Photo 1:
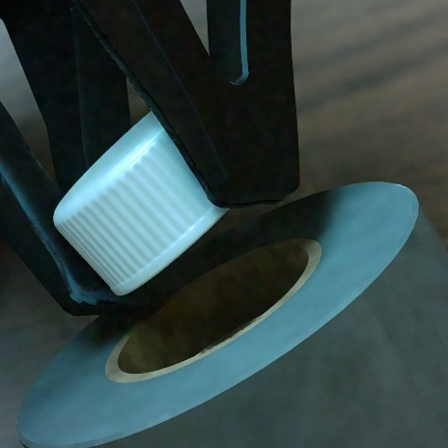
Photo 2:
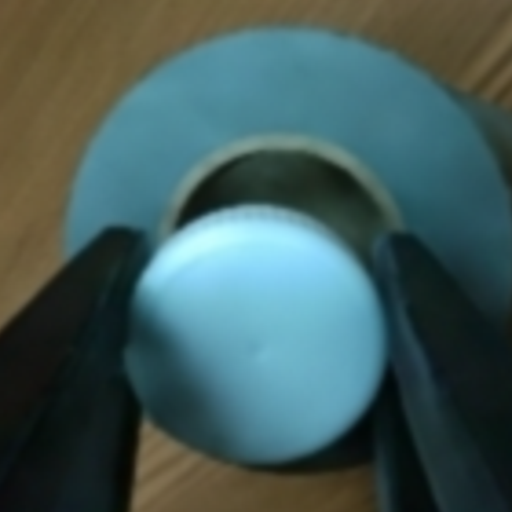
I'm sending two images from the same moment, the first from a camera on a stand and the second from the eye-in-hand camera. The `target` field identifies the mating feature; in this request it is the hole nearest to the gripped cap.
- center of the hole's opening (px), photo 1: [212, 309]
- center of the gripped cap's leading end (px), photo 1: [194, 223]
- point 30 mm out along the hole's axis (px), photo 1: [105, 134]
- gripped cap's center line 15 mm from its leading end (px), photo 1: [123, 147]
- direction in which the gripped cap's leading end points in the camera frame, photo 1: [0.68, 0.72, 0.13]
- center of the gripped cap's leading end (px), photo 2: [256, 321]
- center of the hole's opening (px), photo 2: [278, 259]
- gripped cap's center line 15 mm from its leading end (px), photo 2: [255, 348]
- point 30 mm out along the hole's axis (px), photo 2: [216, 299]
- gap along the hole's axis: 11 mm
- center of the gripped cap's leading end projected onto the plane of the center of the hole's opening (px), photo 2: [275, 305]
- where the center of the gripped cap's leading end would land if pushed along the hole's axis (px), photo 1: [232, 285]
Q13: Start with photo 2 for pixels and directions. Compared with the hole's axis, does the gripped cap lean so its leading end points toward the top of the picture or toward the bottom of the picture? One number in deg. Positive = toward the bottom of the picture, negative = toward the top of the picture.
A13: +1
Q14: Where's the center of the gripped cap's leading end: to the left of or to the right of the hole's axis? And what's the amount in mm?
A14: left, 1 mm
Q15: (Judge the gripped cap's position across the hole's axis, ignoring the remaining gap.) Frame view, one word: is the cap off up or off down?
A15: down
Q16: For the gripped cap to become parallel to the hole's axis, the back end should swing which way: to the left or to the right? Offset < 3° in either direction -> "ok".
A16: left
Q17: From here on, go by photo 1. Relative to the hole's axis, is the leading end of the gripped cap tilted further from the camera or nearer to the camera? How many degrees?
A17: nearer, 7°
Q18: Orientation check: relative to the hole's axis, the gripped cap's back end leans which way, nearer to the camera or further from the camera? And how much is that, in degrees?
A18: further, 7°
